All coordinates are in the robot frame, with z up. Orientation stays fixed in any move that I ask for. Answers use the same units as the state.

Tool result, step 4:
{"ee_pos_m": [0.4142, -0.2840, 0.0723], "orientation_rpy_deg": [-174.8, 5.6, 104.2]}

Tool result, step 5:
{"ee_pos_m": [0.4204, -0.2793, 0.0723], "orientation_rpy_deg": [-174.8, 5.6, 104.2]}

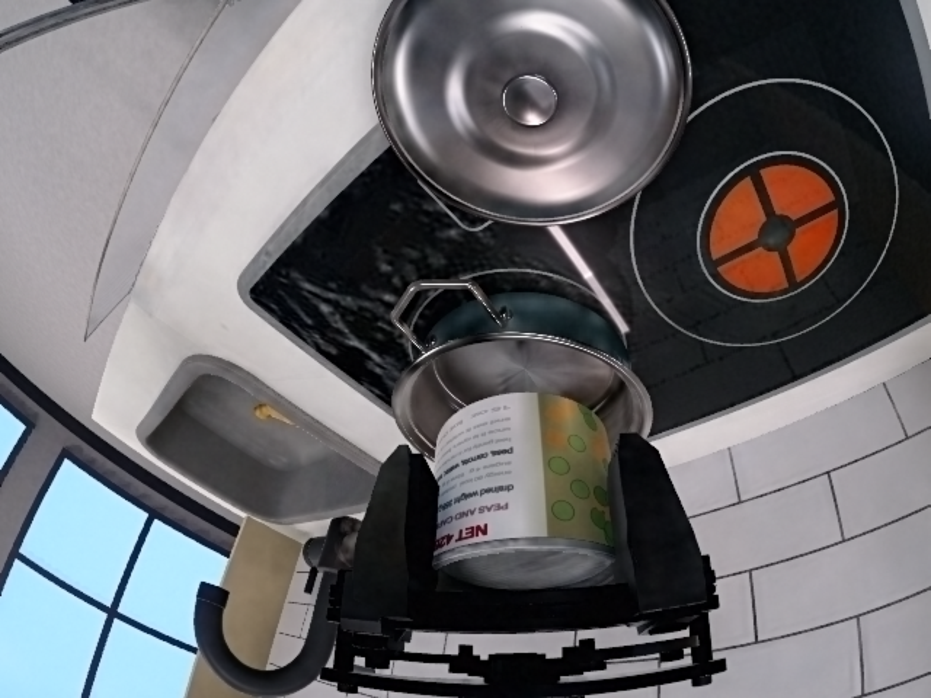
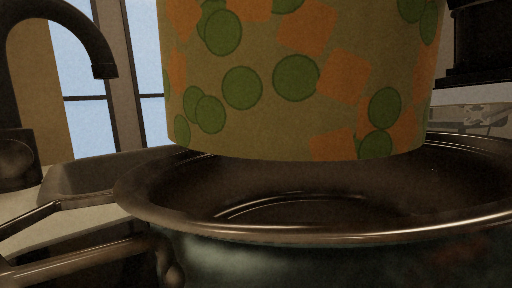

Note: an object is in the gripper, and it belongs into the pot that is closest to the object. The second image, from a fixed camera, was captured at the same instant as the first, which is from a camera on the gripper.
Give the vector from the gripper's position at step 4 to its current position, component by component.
[0.0062, 0.0047, 0.0000]
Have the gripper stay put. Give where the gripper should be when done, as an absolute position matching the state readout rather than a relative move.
[0.4204, -0.2793, 0.0723]
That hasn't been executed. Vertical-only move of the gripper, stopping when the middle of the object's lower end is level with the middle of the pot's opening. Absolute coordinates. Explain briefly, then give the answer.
Now at [0.4204, -0.2793, 0.0723]
Move by [0.0000, 0.0000, -0.0066]
x: 0.4204 + 0.0000 = 0.4204
y: -0.2793 + 0.0000 = -0.2793
z: 0.0723 - 0.0066 = 0.0657
Answer: [0.4204, -0.2793, 0.0657]
